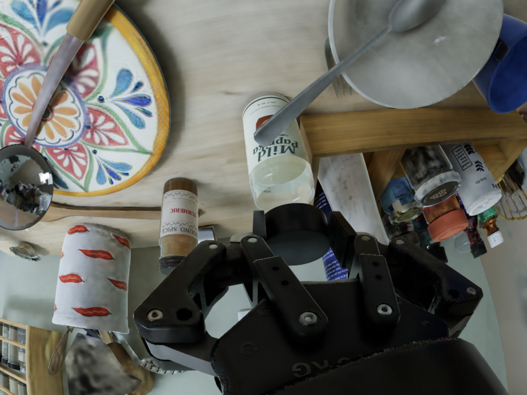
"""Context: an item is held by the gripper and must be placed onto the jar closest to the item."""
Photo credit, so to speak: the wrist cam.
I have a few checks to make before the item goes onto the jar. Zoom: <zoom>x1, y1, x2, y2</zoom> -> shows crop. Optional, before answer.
<zoom>240, 150, 370, 280</zoom>
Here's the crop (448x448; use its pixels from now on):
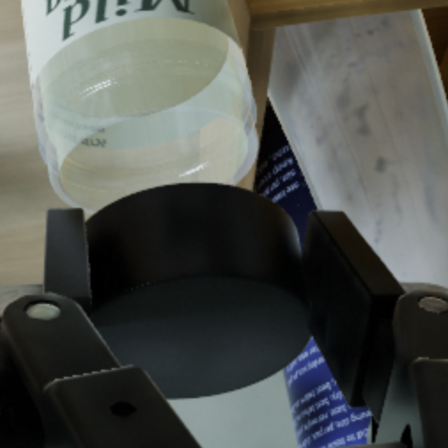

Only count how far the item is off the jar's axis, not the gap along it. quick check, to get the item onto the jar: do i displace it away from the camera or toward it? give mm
toward the camera, 11.8 mm

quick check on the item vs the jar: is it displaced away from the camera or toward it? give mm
away from the camera, 11.8 mm

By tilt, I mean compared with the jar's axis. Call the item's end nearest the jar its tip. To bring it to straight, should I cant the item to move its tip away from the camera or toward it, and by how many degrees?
Tip toward the camera, 11.4°

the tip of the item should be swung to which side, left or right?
left

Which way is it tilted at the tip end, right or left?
right

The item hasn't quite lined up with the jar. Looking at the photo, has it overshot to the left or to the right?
It has overshot to the right.

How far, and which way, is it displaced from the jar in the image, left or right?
2.0 mm right

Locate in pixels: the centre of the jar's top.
(155, 168)

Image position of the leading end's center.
(182, 258)

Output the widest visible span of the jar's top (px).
214

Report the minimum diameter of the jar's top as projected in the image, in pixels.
109

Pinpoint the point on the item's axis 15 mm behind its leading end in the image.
(189, 319)

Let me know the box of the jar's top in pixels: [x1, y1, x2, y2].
[49, 105, 260, 219]

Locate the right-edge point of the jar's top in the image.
(260, 147)

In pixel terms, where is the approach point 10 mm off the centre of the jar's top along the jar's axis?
(163, 210)

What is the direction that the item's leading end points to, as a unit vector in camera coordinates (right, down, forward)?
[-0.02, -0.74, 0.67]

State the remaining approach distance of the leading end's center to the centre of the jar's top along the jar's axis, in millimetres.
15.7 mm

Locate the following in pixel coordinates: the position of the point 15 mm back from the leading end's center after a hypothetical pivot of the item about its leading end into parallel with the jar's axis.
(195, 324)

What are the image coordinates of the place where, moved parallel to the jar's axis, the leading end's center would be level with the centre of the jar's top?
(170, 193)
